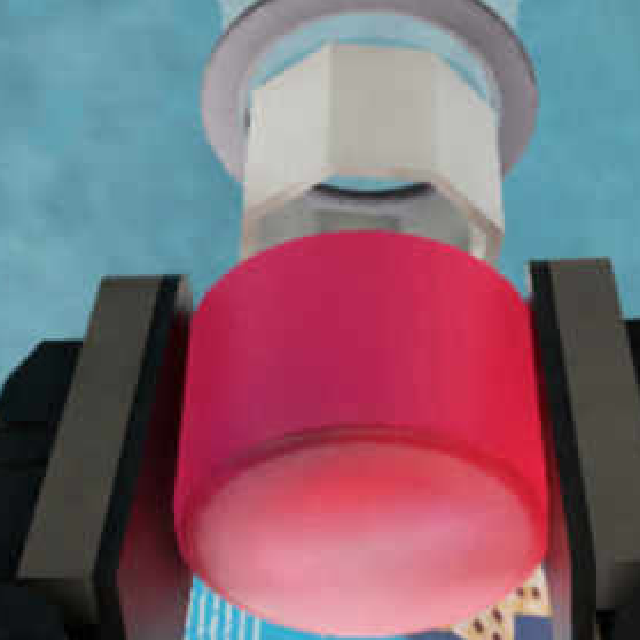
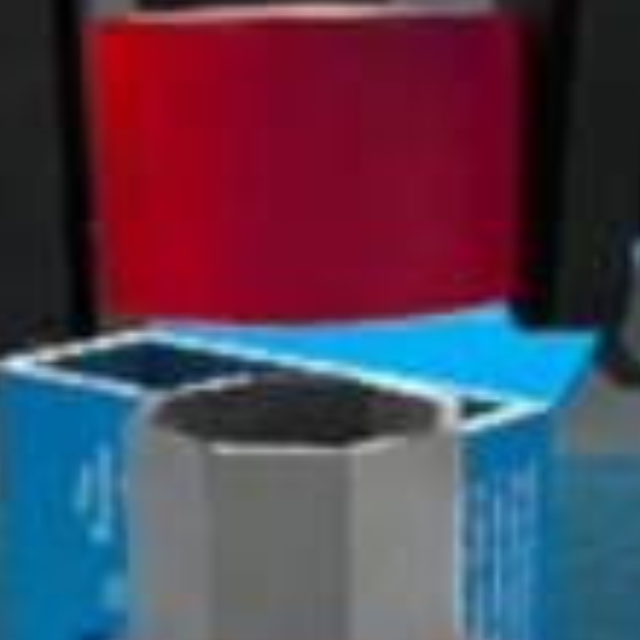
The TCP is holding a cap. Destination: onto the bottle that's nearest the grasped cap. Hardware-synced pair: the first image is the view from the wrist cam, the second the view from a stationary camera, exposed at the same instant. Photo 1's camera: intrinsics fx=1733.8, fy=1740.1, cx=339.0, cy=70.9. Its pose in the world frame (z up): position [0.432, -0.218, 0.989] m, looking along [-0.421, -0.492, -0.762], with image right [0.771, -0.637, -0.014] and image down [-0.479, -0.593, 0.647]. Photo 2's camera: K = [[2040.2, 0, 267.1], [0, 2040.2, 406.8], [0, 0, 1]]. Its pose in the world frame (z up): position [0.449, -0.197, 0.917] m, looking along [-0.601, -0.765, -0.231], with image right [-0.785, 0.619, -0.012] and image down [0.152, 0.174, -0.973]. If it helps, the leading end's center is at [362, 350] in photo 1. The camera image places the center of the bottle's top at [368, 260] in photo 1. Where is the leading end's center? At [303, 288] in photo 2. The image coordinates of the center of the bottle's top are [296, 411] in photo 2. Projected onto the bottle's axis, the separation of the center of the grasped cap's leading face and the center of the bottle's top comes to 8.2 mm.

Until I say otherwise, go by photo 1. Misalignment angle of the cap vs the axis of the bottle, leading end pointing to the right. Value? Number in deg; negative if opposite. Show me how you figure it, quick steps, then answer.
Leading end at [362, 350]
10 mm back along its center line: [363, 447]
If it were straight, that would be at [361, 445]
The difference has a component of 1.4 px to the right
At about 12.3 px/mm, that's 1.4 / 12.3 = 0.1 mm
Its back end leans asin(0.1 / 10) = 1° that way, so its leading end points to the left
Answer: -1

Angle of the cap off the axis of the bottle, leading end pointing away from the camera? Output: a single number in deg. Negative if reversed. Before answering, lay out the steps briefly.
If it were straight, the cap would be seen about 49° from end-on
It's seen about 51° from end-on
Its back end leans 51 - 49 = 2° further from the camera, so its leading end points nearer to the camera
Answer: -2

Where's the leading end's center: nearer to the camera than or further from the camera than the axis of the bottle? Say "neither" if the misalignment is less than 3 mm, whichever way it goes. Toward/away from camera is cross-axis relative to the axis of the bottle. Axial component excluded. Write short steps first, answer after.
Photo 1: leading end at [362, 350], bottle at [368, 260]
Photo 2: leading end at [303, 288], bottle at [296, 411]
Let g be the gap along the axis, d the offset away from photo 1's camera, and s the offset to the right in photo 1
s ≈ -0.6 mm
In photo 1 it looks 7.7 mm out along the axis: 0.73 g + 0.69 d = 7.7
In photo 2 it looks 8.6 mm out along the axis: 0.97 g + 0.23 d = 8.6
Solving: g = 8.3 mm, d = 2.4 mm
Answer: neither

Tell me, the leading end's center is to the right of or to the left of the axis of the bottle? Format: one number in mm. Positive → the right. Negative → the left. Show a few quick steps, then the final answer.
Leading end at [362, 350], bottle at [368, 260]
Gap along the axis ≈ 8.2 mm
Pushed straight on, it lands at [362, 279]
Its miss has a component of 6.4 px to the left
Scale that way ≈ 11.26 px/mm
Offset = 6.4 / 11.26 = 0.6 mm
Answer: -0.6
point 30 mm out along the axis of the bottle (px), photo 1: [368, 552]
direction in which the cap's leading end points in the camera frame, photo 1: [0.00, -0.66, 0.75]
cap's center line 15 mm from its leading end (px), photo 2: [298, 73]
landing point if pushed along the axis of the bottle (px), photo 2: [304, 403]
